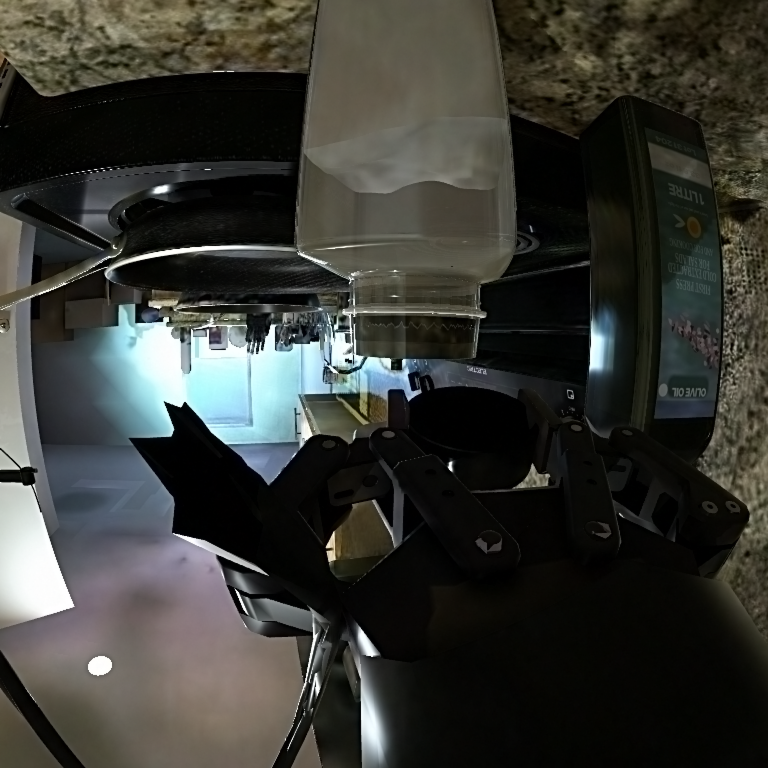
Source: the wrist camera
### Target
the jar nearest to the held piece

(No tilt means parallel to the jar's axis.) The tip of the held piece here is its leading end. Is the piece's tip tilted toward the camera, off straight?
Yes.

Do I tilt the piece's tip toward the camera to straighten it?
No.

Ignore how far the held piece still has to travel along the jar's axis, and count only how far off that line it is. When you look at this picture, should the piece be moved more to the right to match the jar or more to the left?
left

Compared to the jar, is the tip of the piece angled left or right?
Right.

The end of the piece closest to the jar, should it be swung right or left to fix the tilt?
It should be swung left.

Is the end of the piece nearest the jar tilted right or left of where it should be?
right
